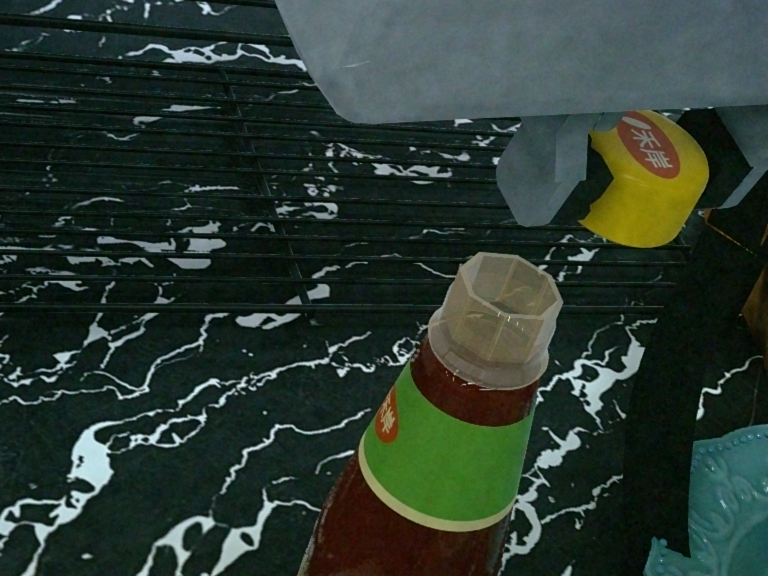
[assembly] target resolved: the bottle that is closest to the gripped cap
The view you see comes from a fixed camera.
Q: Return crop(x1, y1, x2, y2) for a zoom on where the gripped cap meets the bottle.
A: crop(368, 50, 768, 450)
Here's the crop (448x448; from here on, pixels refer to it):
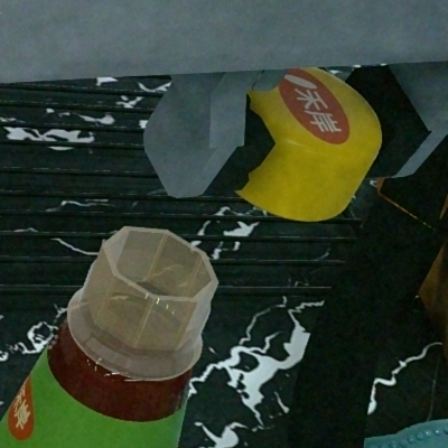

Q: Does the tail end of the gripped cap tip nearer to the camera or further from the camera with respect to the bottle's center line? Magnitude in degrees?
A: 4.3 degrees nearer

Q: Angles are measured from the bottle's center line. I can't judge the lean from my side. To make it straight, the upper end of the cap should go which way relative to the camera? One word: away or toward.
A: away

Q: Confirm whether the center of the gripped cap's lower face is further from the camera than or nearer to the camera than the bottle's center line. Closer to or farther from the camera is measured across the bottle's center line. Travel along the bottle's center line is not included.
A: Further

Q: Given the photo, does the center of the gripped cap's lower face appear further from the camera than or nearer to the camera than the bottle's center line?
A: Further

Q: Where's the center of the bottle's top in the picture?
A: (160, 263)

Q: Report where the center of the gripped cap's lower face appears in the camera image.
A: (278, 168)

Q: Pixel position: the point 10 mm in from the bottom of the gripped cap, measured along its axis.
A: (298, 131)

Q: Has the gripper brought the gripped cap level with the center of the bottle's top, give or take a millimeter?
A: No

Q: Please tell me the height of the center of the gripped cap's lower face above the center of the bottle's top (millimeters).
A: 28.1

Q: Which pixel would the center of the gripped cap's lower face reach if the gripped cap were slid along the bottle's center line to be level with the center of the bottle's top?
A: (232, 274)
